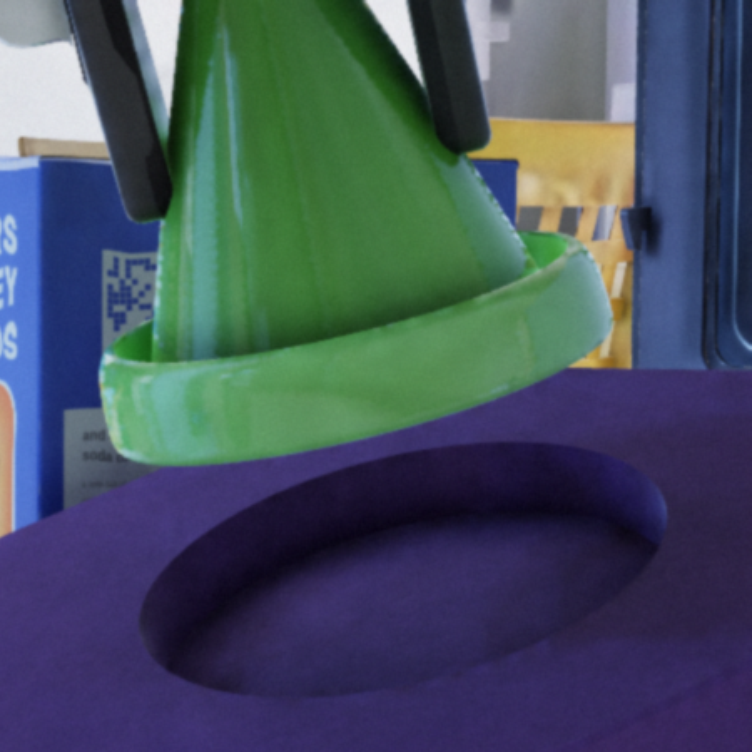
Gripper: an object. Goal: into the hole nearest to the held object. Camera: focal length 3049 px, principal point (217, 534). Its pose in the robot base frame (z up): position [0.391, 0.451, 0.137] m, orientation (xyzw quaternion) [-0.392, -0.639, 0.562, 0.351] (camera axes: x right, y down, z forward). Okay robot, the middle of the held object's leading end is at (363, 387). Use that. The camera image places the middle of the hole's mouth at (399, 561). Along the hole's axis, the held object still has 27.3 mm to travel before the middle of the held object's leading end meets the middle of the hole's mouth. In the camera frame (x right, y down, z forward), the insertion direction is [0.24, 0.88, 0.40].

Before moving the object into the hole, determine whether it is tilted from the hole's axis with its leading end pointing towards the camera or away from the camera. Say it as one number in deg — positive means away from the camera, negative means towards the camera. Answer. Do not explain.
-10.5
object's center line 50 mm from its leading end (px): (273, 29)

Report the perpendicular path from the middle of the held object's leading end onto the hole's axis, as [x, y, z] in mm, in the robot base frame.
[-0.5, -1.3, 0.1]
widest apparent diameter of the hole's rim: 540 px
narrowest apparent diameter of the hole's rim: 225 px
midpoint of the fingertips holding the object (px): (311, 181)
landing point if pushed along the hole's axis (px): (406, 563)

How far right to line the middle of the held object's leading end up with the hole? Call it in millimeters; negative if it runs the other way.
-0.9

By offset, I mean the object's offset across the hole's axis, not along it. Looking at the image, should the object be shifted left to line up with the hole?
Yes
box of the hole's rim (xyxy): [140, 442, 666, 697]
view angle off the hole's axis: 65.1 degrees
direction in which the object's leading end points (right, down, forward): [0.25, 0.94, 0.22]

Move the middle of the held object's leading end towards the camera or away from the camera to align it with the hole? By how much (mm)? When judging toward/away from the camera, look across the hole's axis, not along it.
away, 1.0 mm
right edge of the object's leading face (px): (613, 324)
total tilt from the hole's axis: 10.5 degrees
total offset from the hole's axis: 1.4 mm
